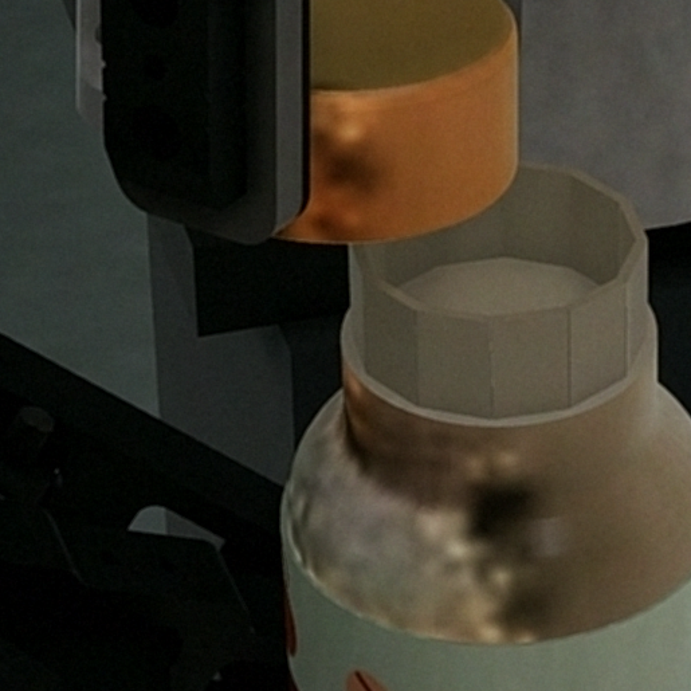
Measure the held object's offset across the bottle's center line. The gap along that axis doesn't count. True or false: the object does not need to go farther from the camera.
True

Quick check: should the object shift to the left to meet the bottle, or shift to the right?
It should shift to the right.

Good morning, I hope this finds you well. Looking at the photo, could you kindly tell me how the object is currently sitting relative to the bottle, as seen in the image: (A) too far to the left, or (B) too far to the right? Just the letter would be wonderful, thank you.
A

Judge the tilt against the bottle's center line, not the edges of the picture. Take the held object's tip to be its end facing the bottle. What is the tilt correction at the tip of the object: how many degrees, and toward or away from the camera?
5° away from the camera
